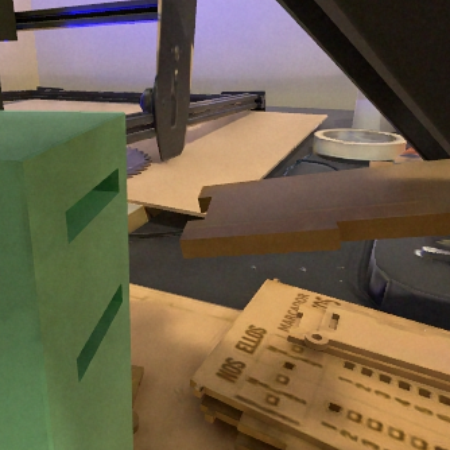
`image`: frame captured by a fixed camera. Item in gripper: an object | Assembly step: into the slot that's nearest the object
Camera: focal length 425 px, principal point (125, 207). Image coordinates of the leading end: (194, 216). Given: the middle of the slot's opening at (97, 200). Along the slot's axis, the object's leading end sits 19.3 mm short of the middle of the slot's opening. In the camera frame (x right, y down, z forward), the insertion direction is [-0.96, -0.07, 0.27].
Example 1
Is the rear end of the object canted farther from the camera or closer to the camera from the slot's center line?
closer

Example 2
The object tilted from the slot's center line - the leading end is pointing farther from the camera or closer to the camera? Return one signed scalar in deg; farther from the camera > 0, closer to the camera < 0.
5

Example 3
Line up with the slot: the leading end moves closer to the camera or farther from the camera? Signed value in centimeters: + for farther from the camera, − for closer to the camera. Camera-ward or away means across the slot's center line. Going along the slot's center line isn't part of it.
0.57

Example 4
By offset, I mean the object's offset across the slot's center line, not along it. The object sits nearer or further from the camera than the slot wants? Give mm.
Nearer, 5.7 mm.

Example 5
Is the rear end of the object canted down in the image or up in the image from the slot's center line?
up

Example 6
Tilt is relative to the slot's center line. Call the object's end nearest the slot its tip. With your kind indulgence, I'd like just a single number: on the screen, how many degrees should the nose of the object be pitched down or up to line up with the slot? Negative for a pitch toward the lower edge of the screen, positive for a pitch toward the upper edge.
+10°
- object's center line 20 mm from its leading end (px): (325, 204)
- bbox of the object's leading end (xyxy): [178, 189, 205, 255]
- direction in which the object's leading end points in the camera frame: [-0.93, 0.10, 0.34]
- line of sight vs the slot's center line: 70 deg
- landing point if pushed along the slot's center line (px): (85, 208)
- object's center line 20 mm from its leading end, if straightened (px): (324, 227)
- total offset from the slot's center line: 0.59 cm
